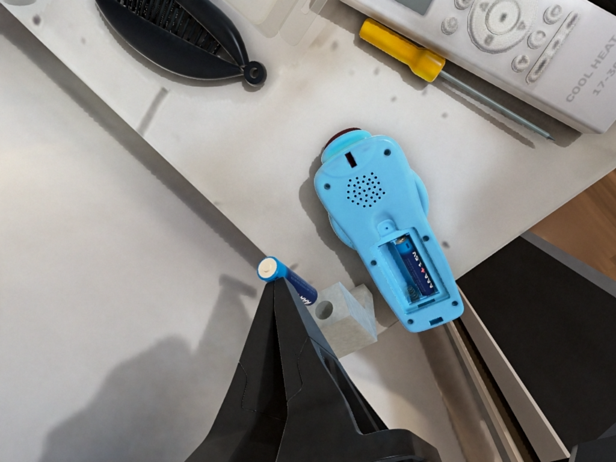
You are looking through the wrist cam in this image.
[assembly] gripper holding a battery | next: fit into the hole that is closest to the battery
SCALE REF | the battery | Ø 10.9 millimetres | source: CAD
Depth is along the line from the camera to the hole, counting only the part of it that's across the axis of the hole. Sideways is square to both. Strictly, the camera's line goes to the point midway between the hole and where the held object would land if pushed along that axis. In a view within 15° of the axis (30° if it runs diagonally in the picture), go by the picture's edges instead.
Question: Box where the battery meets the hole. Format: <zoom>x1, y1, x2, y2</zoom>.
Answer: <zoom>270, 250, 370, 350</zoom>
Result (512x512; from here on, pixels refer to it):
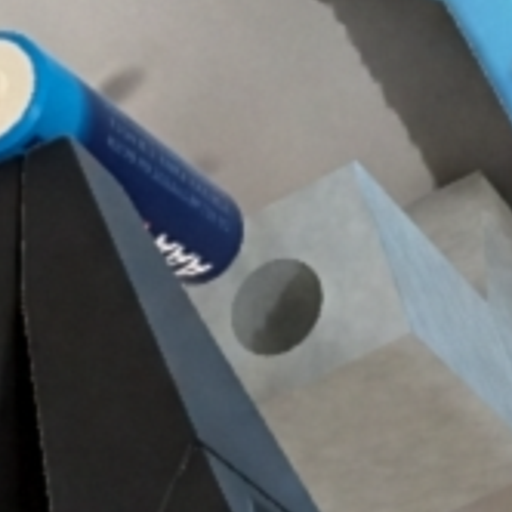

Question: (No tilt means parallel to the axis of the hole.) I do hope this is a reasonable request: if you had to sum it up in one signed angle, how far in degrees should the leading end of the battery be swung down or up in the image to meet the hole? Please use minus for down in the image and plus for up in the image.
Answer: -3°

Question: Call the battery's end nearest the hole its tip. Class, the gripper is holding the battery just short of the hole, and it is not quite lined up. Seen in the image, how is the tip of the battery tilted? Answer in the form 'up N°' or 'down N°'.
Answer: up 3°

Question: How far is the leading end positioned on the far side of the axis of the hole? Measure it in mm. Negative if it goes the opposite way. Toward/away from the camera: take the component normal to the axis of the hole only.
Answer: -3.7

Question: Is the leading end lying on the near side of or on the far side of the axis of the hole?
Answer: Near side

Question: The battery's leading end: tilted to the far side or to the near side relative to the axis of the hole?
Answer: Far side

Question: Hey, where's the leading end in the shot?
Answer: [198, 235]

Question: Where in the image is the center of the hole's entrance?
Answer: [276, 306]

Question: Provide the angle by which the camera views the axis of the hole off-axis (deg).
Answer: 37°

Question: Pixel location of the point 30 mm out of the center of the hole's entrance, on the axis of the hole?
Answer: [144, 190]

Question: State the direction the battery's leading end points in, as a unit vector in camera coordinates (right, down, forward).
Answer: [0.38, 0.43, 0.81]

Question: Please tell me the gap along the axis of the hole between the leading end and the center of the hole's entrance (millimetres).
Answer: 23.1 mm

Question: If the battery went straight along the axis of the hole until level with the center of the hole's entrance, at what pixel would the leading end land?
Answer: [296, 322]

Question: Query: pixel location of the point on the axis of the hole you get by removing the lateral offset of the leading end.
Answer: [177, 219]
